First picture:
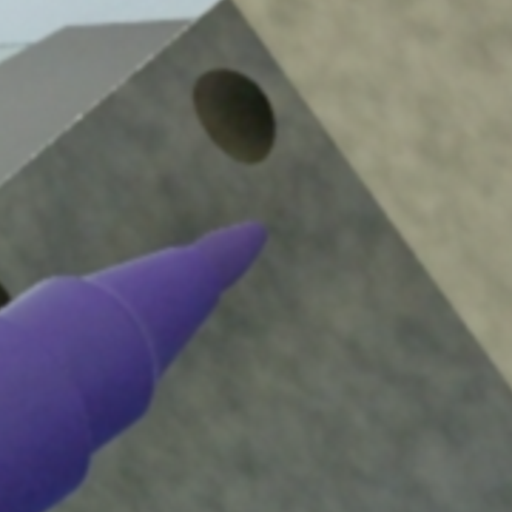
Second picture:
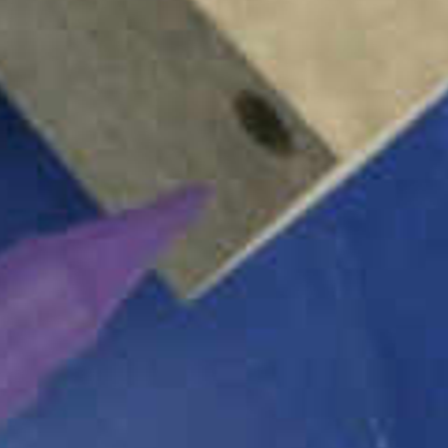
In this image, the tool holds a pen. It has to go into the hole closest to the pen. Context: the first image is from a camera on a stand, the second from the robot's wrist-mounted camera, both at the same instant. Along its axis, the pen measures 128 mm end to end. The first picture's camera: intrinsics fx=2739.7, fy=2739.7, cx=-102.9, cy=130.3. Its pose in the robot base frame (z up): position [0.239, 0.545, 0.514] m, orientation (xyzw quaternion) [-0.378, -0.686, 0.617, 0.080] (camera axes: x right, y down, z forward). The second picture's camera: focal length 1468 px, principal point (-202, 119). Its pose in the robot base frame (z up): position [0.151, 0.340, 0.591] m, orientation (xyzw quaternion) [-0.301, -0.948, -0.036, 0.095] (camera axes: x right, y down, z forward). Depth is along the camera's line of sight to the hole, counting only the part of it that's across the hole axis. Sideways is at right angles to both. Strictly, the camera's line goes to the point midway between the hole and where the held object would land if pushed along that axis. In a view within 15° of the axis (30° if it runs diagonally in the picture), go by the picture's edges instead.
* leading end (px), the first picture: (263, 228)
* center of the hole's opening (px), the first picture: (234, 115)
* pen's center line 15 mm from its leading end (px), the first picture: (135, 318)
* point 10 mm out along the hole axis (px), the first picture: (155, 167)
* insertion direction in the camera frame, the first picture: [0.70, -0.42, 0.58]
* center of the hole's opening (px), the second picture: (263, 124)
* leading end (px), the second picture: (209, 187)
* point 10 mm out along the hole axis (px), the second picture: (188, 182)
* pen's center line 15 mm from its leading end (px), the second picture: (95, 263)
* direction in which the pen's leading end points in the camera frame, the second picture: [0.84, -0.53, 0.14]
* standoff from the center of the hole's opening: 5 mm
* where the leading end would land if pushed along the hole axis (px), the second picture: (248, 157)
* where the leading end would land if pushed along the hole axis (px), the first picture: (305, 199)
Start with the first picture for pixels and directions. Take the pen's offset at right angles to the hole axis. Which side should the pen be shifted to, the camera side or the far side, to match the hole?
The far side, 1 mm.
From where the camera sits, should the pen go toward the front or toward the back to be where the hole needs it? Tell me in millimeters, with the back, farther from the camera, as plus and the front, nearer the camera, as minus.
+1 mm
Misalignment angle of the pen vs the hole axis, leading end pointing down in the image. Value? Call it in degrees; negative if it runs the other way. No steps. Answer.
0
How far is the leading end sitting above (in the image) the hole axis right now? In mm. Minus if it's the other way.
-9
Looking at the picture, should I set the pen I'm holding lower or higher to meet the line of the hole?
higher
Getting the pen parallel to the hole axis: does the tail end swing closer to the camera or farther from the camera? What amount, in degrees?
4 degrees closer
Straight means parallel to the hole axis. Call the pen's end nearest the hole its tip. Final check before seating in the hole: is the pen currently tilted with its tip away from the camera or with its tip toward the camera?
It is tilted with its tip 4° toward the camera.
